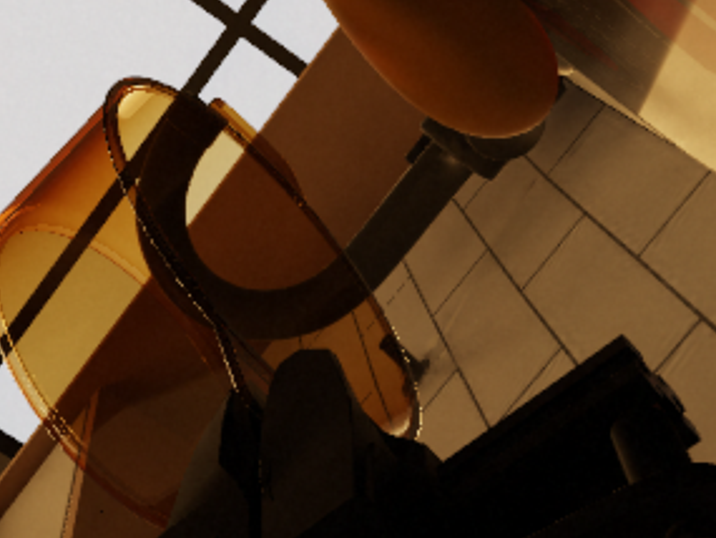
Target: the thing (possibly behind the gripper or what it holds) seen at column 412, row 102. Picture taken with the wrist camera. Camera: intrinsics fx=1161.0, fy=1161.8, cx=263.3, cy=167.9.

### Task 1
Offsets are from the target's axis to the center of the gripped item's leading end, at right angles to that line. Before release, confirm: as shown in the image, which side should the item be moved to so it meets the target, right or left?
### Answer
Right

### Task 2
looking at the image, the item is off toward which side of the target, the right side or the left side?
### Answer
the left side

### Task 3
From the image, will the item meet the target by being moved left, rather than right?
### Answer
No

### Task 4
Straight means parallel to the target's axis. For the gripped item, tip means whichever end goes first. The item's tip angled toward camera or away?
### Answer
toward

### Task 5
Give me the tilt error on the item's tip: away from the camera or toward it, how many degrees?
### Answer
Toward the camera, 4.2°

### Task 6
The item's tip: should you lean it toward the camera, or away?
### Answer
away

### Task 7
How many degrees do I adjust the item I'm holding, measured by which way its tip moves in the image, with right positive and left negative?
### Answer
-12.7°

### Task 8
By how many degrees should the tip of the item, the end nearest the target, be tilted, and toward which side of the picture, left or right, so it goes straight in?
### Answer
12.7° to the left

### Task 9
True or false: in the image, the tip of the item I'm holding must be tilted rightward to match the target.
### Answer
False
